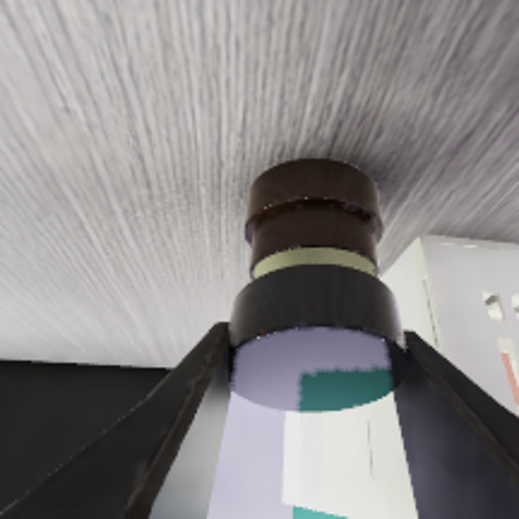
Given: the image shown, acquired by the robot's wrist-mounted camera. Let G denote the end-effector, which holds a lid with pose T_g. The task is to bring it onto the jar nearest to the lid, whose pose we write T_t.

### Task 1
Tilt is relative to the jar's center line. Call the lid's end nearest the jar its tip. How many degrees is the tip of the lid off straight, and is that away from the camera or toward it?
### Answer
13°, away from the camera

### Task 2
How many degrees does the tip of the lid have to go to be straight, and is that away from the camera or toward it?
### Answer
13°, toward the camera

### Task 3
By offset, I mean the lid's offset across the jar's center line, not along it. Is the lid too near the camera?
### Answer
Yes

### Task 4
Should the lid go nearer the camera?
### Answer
No

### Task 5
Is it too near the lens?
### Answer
Yes
